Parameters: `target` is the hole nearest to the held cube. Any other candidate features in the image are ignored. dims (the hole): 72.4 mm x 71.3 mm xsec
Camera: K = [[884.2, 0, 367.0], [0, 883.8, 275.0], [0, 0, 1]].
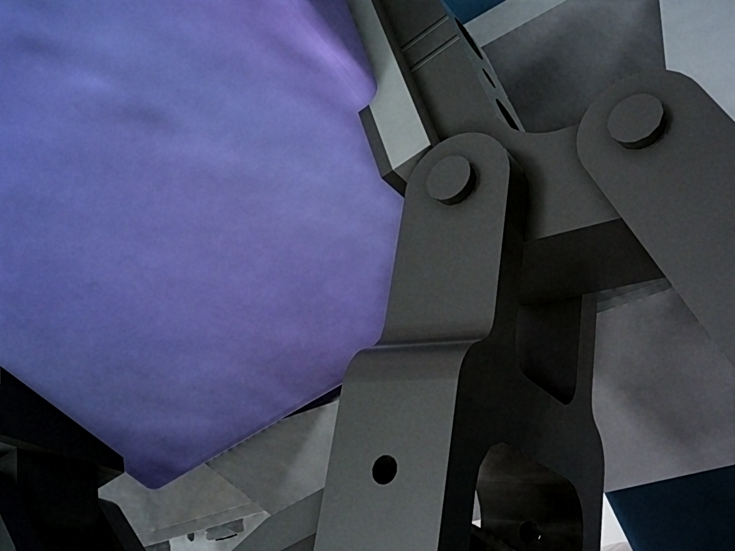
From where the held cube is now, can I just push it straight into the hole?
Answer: No. Turn the held cube 15.4° clockwise, as seen from its tail end. Shift the held cube 33.3 mm to the right. Then push it straight in.
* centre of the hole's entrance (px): (471, 146)
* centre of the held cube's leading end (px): (325, 264)
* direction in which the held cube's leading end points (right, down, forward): [0.59, 0.65, 0.48]
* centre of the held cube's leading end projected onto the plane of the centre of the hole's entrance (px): (330, 268)
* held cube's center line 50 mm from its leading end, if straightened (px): (121, 52)
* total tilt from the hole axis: 0.6°
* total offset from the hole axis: 33.3 mm
